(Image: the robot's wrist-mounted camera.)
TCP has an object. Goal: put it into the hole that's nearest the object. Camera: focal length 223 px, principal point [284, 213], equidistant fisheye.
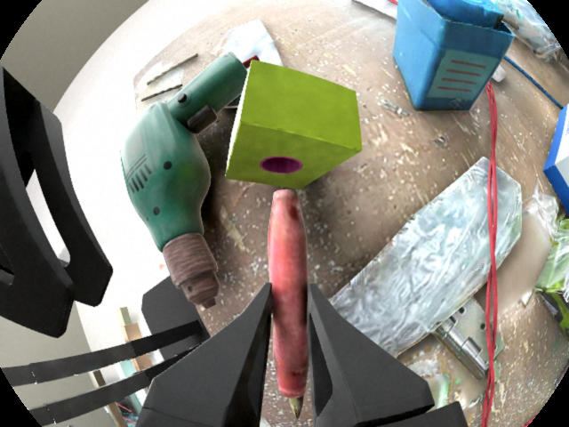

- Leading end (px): [285, 193]
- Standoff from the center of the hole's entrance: 15.5 mm
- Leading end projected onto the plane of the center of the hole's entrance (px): [286, 166]
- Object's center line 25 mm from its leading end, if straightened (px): [282, 240]
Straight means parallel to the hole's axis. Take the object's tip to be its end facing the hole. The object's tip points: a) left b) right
a
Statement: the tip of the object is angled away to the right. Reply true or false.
false
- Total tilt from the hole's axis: 5°
